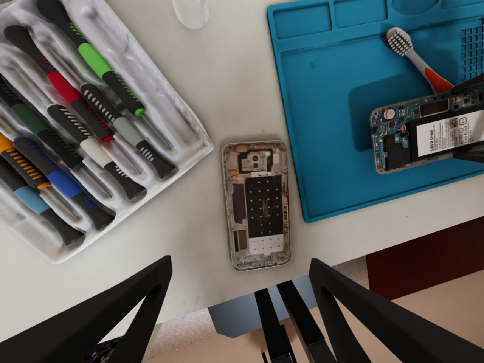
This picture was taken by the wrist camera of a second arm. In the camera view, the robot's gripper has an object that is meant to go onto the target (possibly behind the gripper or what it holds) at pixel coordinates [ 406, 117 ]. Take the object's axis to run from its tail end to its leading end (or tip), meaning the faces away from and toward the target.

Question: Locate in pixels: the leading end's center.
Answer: [435, 128]
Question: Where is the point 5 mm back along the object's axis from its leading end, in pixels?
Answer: [442, 127]
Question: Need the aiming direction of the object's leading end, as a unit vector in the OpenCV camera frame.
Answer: [-0.07, -0.15, 0.99]
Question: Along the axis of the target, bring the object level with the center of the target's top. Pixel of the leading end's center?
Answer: [409, 132]
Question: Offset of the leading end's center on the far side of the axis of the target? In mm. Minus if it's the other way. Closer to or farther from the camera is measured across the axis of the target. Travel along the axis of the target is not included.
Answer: 3.8
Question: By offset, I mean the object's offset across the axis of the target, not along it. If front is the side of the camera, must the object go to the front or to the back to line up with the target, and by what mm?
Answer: To the front, 3.8 mm.
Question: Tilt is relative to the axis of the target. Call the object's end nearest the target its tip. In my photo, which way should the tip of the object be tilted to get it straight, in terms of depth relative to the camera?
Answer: Toward the camera
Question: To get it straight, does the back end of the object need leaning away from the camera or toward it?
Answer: Away from the camera
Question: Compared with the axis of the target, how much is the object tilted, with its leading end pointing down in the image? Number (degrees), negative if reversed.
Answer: 0
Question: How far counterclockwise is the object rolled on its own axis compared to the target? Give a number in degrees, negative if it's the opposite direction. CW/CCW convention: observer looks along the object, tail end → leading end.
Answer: 1
